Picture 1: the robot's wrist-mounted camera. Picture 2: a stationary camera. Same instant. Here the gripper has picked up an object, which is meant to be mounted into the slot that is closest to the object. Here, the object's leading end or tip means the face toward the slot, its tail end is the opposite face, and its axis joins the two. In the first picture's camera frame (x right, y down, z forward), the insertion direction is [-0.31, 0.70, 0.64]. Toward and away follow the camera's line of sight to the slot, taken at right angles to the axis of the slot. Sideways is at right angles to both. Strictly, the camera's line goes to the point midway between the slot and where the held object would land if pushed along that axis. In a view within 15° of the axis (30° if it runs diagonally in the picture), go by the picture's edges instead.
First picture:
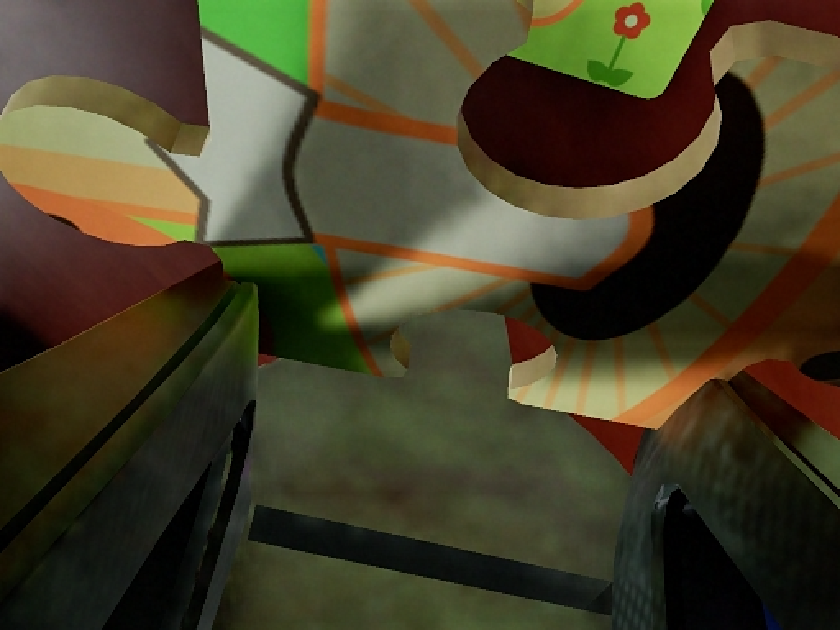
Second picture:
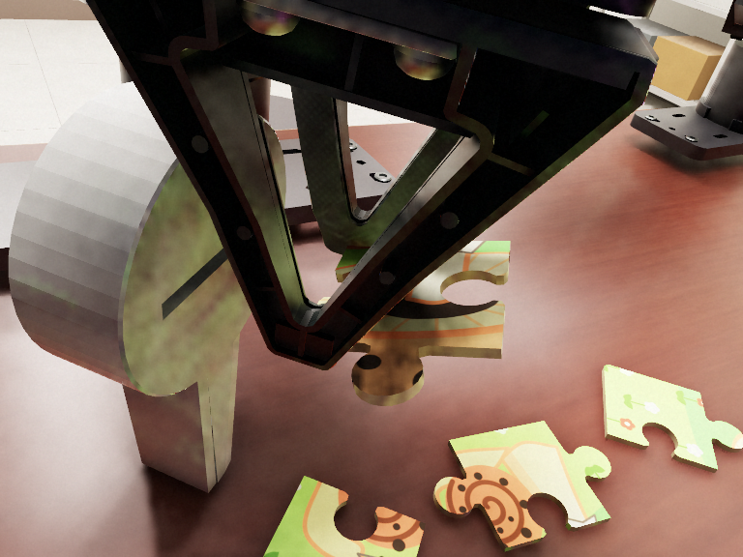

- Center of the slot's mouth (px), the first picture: (441, 562)
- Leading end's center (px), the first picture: (455, 378)
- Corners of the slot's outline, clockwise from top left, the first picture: (255, 504), (612, 581), (618, 617), (247, 540)
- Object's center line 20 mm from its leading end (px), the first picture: (515, 257)
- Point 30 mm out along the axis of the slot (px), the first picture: (559, 390)
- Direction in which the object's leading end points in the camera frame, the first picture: [-0.17, 0.49, 0.85]
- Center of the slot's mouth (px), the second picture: (220, 258)
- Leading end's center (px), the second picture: (328, 289)
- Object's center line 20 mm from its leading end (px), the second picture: (412, 290)
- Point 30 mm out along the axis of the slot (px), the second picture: (341, 302)
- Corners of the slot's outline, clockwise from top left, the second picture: (161, 304), (265, 209), (264, 223), (163, 320)
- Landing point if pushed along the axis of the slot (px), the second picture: (236, 256)
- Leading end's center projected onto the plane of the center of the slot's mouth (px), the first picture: (381, 516)
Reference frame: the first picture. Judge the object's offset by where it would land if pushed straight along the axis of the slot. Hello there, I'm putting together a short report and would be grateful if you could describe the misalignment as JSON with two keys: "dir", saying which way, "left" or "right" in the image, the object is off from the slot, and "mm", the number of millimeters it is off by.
{"dir": "left", "mm": 8.4}
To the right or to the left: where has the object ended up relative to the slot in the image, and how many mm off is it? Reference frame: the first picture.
To the left, 8.4 mm
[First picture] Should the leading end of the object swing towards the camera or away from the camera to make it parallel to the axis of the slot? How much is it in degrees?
19 degrees towards
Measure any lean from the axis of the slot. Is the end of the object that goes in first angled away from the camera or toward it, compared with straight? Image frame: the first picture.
away
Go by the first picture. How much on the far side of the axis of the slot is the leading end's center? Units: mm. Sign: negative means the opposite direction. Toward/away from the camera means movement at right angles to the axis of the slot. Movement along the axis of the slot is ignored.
0.7
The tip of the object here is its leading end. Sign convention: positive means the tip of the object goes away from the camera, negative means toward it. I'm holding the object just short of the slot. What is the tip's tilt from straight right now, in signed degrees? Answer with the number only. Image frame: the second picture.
6
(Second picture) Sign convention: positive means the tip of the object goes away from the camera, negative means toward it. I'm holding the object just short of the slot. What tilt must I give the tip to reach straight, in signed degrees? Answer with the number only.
-6
